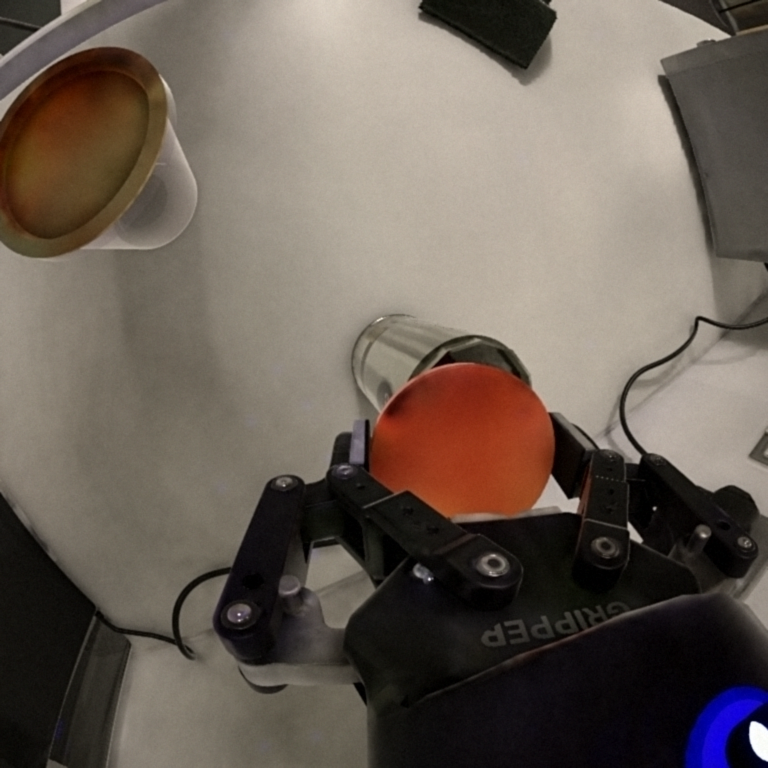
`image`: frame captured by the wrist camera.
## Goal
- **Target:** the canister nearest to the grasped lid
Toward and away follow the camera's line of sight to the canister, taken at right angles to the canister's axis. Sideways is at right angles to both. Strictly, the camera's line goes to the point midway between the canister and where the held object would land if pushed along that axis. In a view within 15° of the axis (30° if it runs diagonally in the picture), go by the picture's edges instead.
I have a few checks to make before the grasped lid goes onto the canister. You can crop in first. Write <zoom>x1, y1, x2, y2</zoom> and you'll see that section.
<zoom>270, 270, 590, 590</zoom>
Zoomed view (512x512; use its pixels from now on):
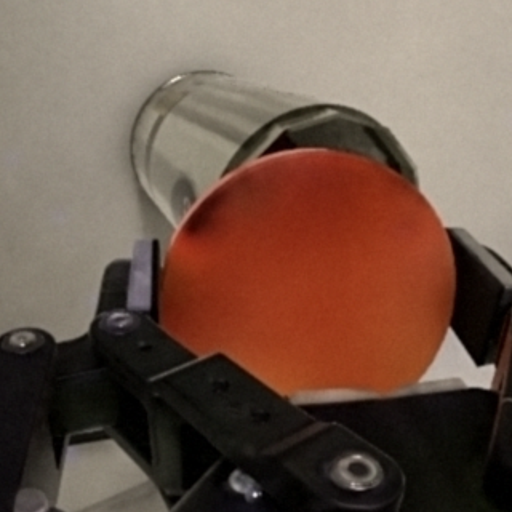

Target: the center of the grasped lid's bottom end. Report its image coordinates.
(306, 295)

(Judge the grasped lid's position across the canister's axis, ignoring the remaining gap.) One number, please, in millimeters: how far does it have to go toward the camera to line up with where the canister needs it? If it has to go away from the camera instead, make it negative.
-10.2 mm

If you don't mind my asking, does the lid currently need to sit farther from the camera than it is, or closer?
farther

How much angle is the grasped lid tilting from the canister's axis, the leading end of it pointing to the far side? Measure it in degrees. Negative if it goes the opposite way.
15

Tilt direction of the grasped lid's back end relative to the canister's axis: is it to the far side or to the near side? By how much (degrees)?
15 degrees to the near side

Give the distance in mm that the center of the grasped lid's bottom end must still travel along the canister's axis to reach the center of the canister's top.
24.5 mm

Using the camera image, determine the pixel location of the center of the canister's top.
(331, 227)

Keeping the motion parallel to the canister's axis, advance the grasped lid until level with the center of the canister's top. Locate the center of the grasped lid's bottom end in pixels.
(269, 261)

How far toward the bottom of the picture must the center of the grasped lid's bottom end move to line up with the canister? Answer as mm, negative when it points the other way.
-19.0

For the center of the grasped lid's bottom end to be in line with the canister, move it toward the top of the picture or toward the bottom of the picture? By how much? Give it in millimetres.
19.0 mm up

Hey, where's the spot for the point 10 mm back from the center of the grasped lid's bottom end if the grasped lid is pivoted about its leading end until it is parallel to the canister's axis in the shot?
(323, 311)
